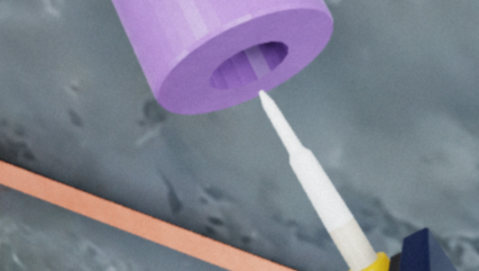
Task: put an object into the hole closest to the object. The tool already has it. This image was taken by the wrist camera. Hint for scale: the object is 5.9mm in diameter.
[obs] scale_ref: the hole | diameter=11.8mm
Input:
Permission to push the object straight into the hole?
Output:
Not yet. Tilt the object's rear end 5° to the left and 11° nearer to the camera, pivoting on its leading end. Shift the object 3.1 mm further from the camera. Then slide it straight in.
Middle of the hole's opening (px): [249, 66]
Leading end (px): [260, 91]
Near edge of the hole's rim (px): [241, 50]
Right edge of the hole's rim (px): [288, 47]
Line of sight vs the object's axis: 82°
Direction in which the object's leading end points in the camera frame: [-0.52, -0.86, 0.03]

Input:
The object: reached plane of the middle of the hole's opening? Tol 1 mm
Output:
No
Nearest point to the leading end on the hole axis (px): [264, 97]
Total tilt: 11°
